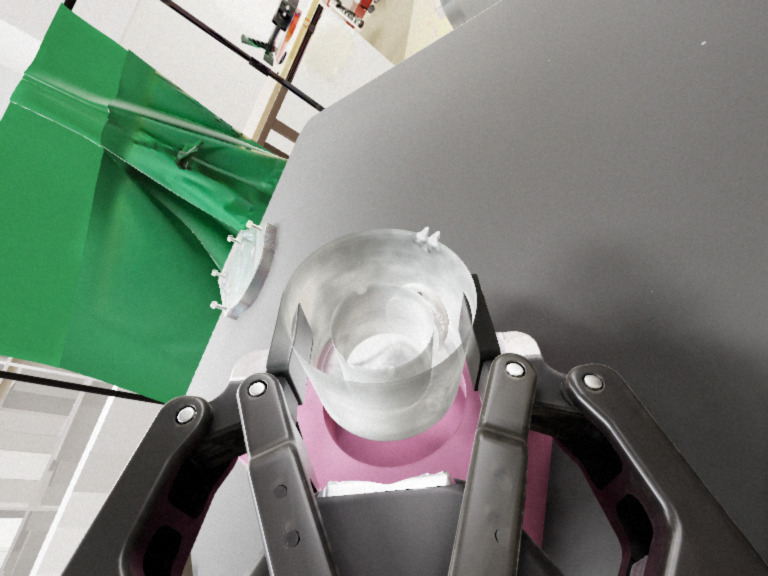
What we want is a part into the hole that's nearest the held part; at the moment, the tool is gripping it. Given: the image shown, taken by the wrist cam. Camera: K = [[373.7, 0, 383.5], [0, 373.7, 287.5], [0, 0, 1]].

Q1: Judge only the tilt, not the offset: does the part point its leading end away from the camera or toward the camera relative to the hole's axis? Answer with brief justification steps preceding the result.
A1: If it were straight, the part would be seen about 34° from end-on
It's seen about 28° from end-on
Its tail end leans 34 - 28 = 6° toward the camera, so its leading end points away from the camera
So: away
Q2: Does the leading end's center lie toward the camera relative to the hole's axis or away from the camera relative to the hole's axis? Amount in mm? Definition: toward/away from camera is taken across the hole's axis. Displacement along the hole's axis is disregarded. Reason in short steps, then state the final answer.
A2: Leading end at (387, 369), hole at (392, 391)
Gap along the axis ≈ 6.7 mm
Pushed straight in, it lands at (391, 378)
Its miss has a component of 12.7 px away from the camera
Scale that way ≈ 2.11 px/mm
Offset = 12.7 / 2.11 = 6.0 mm
So: away, 6.0 mm
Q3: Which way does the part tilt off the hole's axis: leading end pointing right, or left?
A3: left
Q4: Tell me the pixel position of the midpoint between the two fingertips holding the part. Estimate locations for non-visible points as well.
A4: (379, 289)
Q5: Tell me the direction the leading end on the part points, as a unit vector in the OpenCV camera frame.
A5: [0.07, 0.64, 0.76]
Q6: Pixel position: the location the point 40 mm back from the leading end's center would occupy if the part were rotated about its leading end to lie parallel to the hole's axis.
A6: (363, 304)
